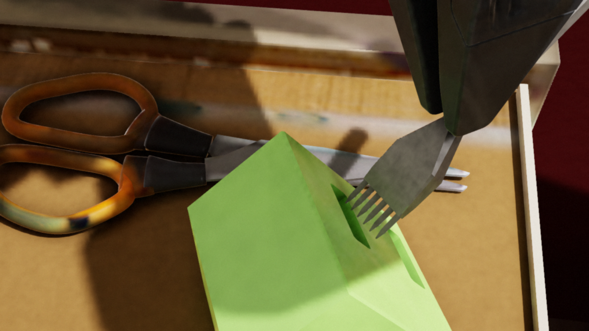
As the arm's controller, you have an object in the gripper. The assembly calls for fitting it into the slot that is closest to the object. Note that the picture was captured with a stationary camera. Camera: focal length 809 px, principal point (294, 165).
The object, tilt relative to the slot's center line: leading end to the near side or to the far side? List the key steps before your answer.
Leading end at (360, 220)
20 mm back along its center line: (415, 163)
If it were straight, that would be at (423, 173)
The difference has a component of 1.6 px to the far side
At about 0.61 px/mm, that's 1.6 / 0.61 = 2.6 mm
Its back end leans asin(2.6 / 20) = 7° that way, so its leading end points to the near side
So: near side
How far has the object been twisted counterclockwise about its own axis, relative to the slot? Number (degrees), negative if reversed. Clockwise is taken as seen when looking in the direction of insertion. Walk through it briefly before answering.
Across its leading end, its midline runs from (344, 202) to (376, 239)
Matched to the slot, that would run from (346, 203) to (374, 238)
So it's rolled about 6° counterclockwise
So: +6
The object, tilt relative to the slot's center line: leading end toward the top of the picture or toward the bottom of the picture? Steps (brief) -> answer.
Leading end at (360, 220)
20 mm back along its center line: (415, 163)
If it were straight, that would be at (423, 173)
The difference has a component of 12.1 px toward the top of the picture
At about 4.04 px/mm, that's 12.1 / 4.04 = 3.0 mm
Its back end leans asin(3.0 / 20) = 9° that way, so its leading end points toward the bottom of the picture
So: down
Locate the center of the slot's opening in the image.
(349, 215)
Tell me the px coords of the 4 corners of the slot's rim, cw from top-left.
(329, 181), (345, 194), (371, 250), (354, 238)
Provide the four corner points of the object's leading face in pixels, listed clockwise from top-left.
(343, 201), (345, 203), (377, 240), (375, 238)
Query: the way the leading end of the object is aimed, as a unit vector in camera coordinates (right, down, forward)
[-0.69, 0.72, 0.12]
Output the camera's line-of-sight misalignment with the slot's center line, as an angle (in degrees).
75 degrees
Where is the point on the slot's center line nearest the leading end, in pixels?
(354, 211)
